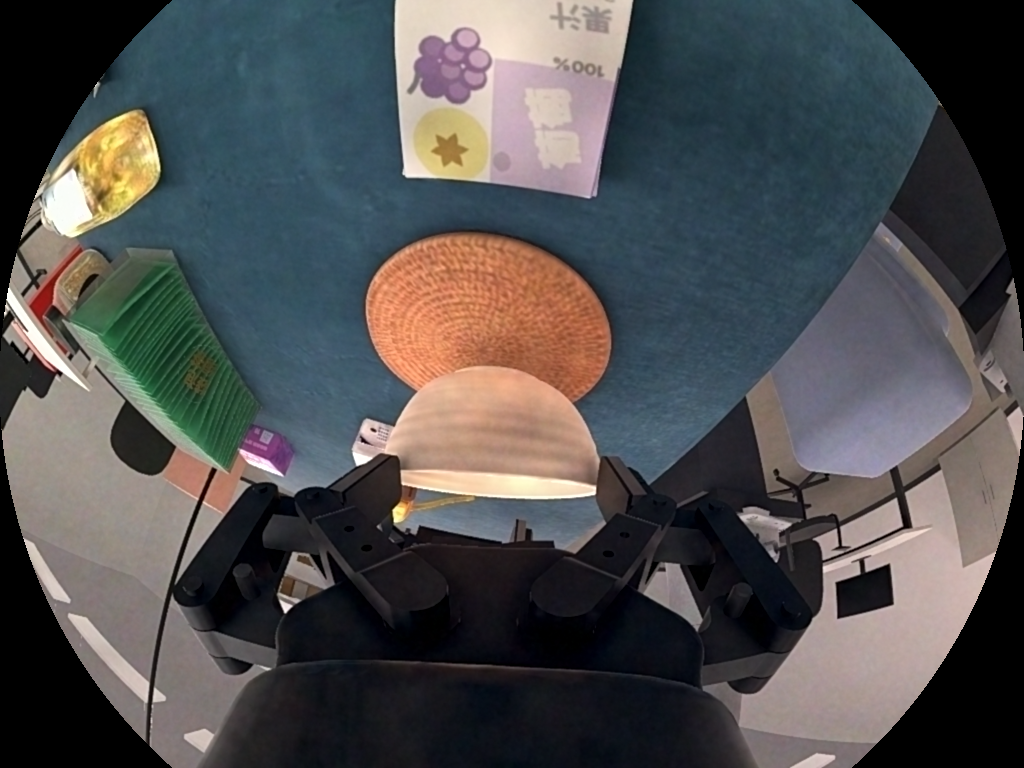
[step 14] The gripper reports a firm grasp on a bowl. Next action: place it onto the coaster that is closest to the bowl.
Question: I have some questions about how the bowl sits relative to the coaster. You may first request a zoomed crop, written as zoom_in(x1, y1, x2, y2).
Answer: zoom_in(280, 40, 720, 480)
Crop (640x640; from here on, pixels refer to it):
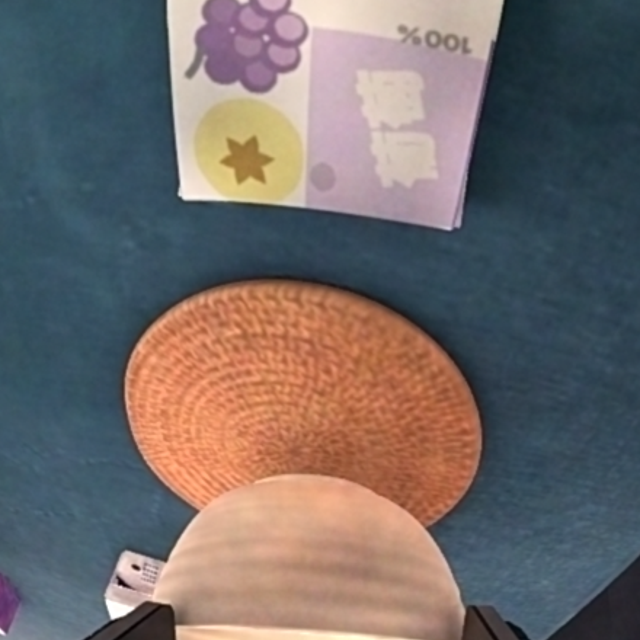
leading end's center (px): (312, 502)
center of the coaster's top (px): (292, 451)
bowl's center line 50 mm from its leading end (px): (301, 632)
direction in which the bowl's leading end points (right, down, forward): [0.07, -0.92, 0.39]
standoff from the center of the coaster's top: 0.026 m
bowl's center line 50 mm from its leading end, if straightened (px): (287, 621)
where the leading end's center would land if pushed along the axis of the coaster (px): (323, 453)
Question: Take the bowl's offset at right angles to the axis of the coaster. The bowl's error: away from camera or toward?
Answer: Toward the camera.
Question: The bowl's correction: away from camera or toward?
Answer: Away from the camera.
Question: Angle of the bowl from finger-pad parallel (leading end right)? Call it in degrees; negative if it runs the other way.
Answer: +2
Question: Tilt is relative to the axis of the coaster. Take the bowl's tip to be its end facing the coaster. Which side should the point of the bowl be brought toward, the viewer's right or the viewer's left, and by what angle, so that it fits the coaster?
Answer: The viewer's right, 7°
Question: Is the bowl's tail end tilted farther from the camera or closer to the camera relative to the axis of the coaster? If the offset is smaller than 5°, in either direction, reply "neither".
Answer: farther
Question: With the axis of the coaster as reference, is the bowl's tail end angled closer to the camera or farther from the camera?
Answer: farther
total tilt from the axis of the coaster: 14°
